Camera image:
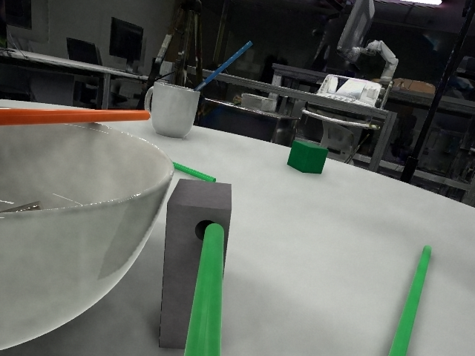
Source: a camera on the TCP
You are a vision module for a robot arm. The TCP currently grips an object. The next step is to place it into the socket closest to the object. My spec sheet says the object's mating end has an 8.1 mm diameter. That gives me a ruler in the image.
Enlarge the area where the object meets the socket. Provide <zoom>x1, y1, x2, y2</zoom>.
<zoom>160, 190, 260, 290</zoom>
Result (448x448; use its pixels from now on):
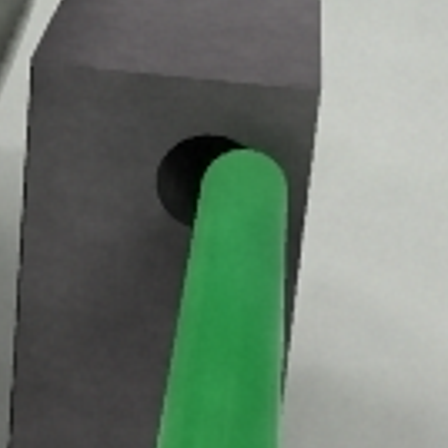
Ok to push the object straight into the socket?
Not yet. Tilt the object's tail end 3° away from the camera, pivoting on its leading end. Shift the object 3 mm left. Then push it straight in.
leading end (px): (244, 188)
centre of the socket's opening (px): (209, 183)
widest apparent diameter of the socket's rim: 108 px
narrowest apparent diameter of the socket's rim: 96 px
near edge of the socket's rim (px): (215, 134)
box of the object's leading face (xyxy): [201, 149, 286, 228]
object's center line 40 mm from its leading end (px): (221, 431)
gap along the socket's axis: 1 mm
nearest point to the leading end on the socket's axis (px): (209, 185)
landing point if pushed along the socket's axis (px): (244, 186)
